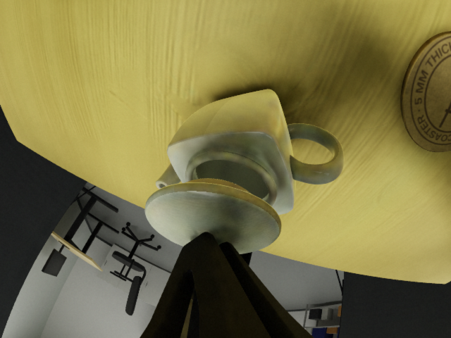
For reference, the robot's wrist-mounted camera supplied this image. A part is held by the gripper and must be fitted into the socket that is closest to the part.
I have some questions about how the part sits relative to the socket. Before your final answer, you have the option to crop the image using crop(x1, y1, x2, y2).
crop(130, 50, 320, 240)
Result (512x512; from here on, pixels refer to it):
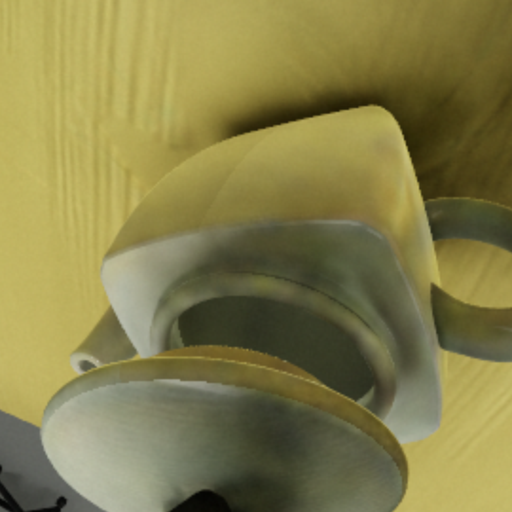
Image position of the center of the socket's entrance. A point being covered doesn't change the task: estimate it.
[265, 380]
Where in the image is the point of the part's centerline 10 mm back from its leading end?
[221, 471]
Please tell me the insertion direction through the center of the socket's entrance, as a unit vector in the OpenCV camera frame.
[0.27, -0.69, 0.67]
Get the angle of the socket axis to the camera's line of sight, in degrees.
53
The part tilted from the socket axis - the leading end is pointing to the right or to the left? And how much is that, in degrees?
9° left
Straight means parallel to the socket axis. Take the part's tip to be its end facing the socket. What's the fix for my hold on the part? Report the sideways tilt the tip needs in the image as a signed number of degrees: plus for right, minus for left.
9°
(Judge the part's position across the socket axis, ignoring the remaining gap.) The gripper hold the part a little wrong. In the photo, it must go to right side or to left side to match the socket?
Right side
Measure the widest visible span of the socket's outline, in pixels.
219
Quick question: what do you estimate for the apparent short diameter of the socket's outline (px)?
133
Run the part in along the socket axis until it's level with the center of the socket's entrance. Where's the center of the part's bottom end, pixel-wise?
[255, 351]
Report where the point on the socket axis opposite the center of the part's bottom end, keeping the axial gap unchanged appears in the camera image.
[243, 444]
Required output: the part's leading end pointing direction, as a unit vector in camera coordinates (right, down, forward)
[0.11, -0.73, 0.67]
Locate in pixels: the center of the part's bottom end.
[230, 417]
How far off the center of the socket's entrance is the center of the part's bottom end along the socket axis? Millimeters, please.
14.6 mm
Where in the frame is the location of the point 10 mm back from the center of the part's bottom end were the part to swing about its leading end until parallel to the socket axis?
[211, 469]
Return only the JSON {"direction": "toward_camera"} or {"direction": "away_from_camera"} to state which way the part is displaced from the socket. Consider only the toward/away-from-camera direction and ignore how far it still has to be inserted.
{"direction": "toward_camera"}
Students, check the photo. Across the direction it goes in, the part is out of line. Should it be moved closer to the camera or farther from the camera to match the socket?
Farther
